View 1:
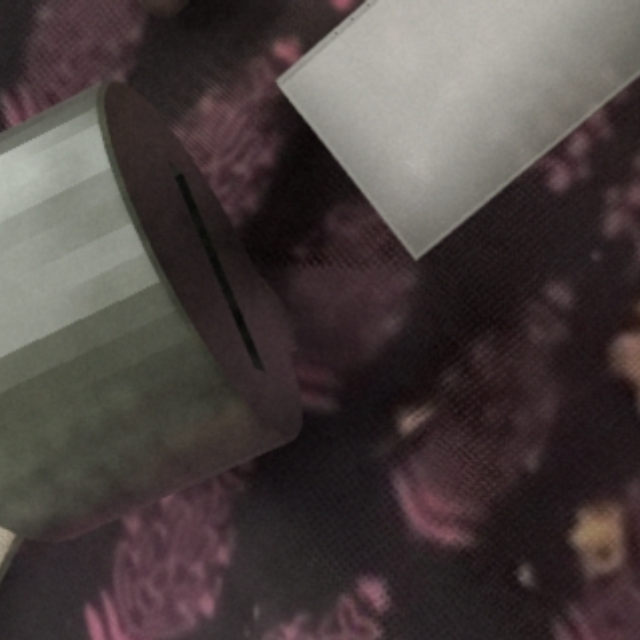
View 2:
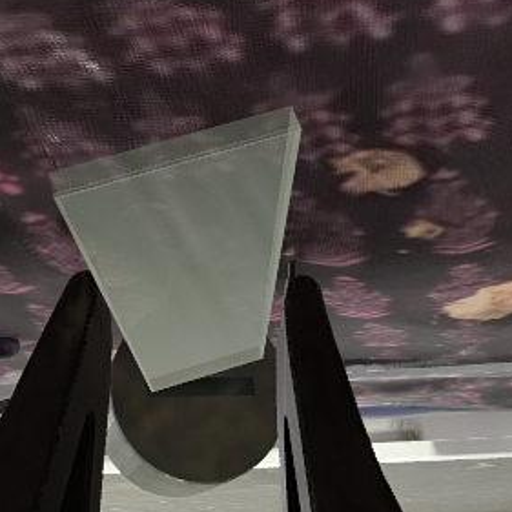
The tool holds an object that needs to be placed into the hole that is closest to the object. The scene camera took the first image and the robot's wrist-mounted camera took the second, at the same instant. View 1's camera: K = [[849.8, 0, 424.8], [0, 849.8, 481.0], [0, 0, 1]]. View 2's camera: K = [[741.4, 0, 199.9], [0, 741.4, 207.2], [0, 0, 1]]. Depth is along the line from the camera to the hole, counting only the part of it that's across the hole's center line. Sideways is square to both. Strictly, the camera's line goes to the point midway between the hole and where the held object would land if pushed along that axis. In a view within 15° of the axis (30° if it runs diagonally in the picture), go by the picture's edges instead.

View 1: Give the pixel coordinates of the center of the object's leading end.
(347, 174)
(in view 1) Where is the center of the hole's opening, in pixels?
(217, 267)
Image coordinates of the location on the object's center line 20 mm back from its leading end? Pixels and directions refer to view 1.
(475, 65)
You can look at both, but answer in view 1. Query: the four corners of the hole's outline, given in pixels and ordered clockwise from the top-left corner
(167, 158), (182, 172), (266, 373), (254, 367)
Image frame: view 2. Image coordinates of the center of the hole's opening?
(201, 386)
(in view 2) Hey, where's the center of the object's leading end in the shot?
(205, 368)
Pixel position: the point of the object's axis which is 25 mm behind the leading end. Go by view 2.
(202, 341)
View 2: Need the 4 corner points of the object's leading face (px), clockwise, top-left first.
(148, 379), (258, 346), (262, 358), (151, 392)
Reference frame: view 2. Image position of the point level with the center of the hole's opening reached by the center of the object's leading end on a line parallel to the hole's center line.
(188, 387)
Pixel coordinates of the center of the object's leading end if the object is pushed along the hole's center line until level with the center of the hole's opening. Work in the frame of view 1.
(206, 242)
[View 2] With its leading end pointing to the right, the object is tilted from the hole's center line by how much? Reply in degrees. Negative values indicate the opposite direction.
15
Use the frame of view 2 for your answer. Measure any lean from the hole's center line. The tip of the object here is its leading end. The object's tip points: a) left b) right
b
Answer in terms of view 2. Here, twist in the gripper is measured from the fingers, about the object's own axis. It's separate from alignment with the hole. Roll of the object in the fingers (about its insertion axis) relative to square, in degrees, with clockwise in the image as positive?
-17°
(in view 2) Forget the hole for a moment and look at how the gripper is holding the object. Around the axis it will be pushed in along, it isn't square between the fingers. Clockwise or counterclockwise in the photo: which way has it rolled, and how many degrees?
counterclockwise, 17 degrees
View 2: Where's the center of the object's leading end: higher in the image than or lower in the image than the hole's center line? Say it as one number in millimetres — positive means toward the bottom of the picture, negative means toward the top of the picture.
0.4
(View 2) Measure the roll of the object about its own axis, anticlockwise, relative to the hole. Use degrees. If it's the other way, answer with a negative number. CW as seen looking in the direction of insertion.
13
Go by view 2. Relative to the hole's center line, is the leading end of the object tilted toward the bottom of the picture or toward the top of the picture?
up
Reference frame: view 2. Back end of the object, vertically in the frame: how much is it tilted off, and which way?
2°, down
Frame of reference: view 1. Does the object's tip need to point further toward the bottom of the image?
No
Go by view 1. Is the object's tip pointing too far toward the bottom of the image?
Yes
